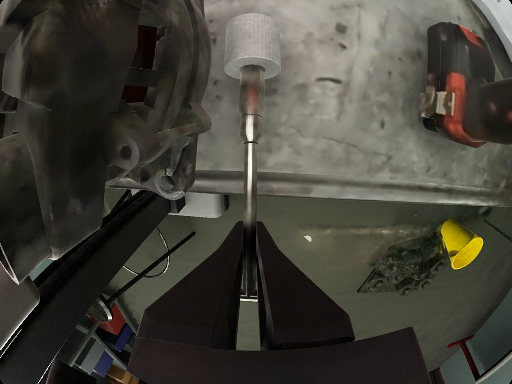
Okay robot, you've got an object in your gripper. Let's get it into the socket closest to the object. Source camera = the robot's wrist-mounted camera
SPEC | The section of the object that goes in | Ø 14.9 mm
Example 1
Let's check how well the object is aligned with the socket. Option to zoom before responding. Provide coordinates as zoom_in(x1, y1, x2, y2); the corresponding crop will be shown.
zoom_in(170, 50, 290, 170)
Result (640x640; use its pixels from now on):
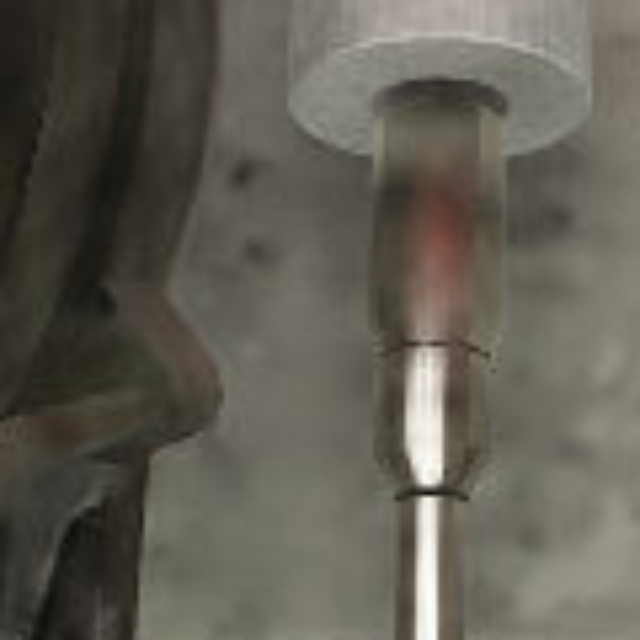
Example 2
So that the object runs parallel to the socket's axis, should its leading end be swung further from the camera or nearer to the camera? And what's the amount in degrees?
8° nearer
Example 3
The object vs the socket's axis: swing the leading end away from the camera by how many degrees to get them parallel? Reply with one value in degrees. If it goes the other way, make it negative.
-8
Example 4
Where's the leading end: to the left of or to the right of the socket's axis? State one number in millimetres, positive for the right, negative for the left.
0.0
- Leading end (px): (439, 126)
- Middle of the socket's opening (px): (439, 107)
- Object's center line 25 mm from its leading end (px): (435, 319)
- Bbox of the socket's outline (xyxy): [368, 76, 510, 134]
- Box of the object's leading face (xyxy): [374, 91, 504, 158]
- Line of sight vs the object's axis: 57°
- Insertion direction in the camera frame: [0.00, -0.99, -0.11]
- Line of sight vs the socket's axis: 64°
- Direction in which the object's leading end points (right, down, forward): [0.01, -1.00, 0.03]
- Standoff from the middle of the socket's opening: 1.6 mm
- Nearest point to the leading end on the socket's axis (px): (439, 119)
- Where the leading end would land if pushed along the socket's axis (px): (439, 114)
